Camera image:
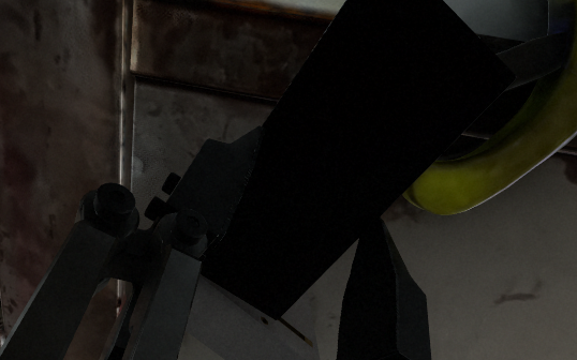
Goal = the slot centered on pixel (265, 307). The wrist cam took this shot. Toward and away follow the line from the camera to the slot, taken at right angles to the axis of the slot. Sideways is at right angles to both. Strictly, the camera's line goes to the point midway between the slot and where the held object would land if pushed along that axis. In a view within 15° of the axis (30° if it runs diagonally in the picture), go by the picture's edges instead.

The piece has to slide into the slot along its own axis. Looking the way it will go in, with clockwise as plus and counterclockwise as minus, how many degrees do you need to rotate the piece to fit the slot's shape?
+6°
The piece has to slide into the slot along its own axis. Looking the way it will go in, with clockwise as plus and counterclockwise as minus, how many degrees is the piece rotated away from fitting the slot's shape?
-6°
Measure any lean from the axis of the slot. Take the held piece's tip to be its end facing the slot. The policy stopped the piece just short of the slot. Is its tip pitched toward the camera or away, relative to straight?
Its tip is pitched away from the camera.
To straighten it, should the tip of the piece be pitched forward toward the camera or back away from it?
The tip should be pitched forward toward the camera.
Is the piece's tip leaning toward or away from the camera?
It's leaning away from the camera.
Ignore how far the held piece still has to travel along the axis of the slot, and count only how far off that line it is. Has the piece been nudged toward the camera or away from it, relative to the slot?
Toward it
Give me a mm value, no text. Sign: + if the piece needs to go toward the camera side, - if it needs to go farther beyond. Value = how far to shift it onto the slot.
-29
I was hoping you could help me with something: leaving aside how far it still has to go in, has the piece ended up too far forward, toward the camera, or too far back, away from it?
forward
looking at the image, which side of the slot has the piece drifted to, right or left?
left
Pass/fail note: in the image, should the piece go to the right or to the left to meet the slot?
To the right
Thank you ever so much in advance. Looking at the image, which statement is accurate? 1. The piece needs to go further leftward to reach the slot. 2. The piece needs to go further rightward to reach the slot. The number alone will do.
2
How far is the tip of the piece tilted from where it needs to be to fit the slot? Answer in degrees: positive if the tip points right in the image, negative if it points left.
+3°
